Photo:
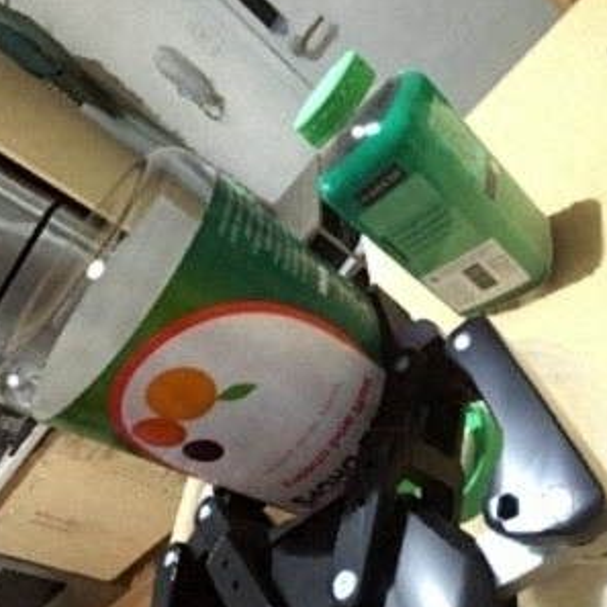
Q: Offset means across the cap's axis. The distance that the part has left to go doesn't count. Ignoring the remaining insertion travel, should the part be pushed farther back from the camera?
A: Yes.

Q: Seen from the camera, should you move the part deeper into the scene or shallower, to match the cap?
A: Deeper

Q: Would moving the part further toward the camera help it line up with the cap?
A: No

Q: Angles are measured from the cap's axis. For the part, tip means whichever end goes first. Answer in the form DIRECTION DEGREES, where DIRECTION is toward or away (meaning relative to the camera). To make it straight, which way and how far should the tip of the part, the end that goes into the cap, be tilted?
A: toward 8

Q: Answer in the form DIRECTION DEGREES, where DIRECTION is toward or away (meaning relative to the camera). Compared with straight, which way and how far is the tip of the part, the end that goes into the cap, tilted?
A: away 8

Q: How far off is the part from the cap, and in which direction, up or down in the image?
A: 6.1 mm down

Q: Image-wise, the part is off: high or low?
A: Low

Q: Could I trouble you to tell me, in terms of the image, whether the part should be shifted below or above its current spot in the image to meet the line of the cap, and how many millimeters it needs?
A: Above, 6.1 mm
